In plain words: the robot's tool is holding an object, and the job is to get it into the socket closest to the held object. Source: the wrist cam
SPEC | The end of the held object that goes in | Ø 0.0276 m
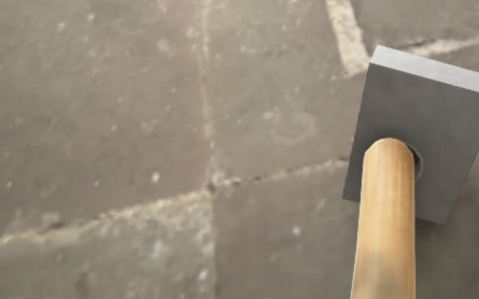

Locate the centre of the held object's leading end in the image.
(388,152)

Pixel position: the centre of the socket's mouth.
(393,165)

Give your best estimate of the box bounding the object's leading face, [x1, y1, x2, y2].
[368, 136, 409, 167]

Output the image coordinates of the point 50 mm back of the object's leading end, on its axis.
(389,223)

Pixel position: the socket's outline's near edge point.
(398,142)

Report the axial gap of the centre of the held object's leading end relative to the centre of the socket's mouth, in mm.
4 mm

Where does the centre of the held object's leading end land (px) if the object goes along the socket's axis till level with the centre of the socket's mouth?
(389,149)

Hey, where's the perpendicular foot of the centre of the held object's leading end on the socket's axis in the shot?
(393,169)

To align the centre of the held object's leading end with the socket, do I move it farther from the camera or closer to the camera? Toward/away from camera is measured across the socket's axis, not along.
Farther

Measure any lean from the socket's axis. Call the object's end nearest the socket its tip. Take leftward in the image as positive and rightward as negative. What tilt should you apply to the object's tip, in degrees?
-8°

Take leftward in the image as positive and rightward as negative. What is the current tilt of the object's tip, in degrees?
8°

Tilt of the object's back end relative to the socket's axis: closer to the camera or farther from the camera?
Farther

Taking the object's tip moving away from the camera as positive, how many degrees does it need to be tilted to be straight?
10°

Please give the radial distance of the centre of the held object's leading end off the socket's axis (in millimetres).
11 mm
